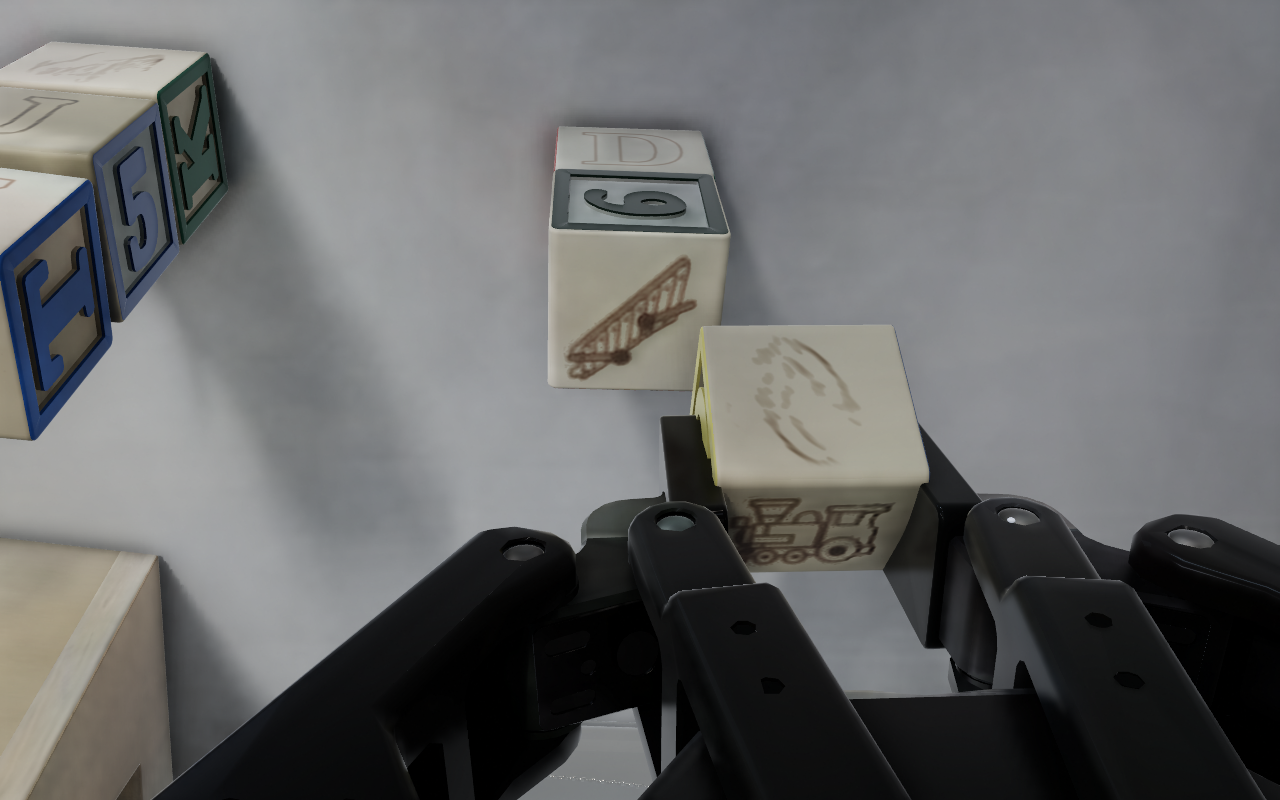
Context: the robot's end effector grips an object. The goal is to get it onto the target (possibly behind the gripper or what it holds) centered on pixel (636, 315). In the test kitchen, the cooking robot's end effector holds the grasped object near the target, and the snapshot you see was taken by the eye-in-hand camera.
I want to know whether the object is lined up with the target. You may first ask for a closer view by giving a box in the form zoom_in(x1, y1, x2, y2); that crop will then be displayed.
zoom_in(310, 50, 1060, 800)
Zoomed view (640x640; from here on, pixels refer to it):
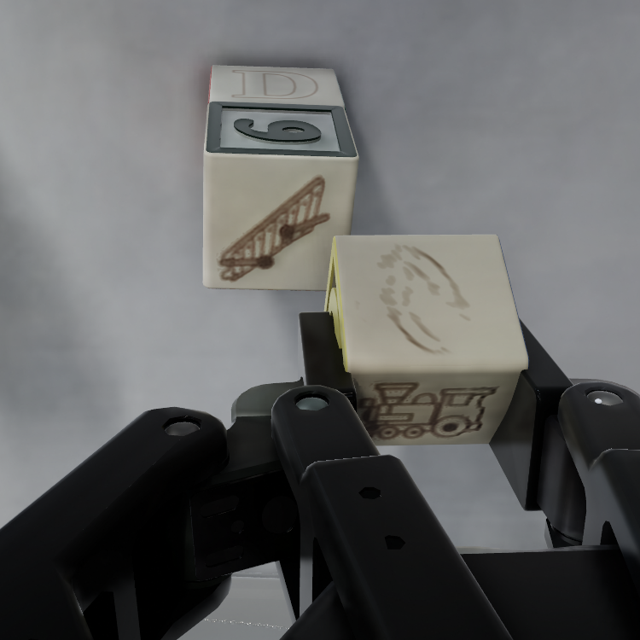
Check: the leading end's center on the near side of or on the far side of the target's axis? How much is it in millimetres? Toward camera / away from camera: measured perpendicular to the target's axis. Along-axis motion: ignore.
far side, 10.5 mm
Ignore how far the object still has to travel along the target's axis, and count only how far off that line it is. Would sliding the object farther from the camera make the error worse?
Yes
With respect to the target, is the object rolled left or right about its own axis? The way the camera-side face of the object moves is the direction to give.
left
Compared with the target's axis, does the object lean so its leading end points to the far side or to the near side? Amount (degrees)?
near side, 20°
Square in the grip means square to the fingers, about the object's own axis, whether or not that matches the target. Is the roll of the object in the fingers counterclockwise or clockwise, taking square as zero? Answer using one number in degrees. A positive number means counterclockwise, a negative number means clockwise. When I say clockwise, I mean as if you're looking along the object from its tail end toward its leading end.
-1
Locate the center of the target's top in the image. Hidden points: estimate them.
(278, 226)
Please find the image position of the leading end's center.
(404, 278)
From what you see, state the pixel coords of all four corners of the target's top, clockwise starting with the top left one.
(203, 152), (360, 157), (345, 293), (202, 290)
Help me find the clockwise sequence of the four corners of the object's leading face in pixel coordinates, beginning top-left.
(333, 231), (498, 229), (466, 320), (322, 322)
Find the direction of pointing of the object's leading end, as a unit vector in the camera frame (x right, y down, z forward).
[-0.04, -0.80, 0.60]
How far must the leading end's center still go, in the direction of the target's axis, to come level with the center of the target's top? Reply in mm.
12.0 mm
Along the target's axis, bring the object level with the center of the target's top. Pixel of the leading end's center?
(395, 248)
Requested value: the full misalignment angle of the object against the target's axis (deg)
21°
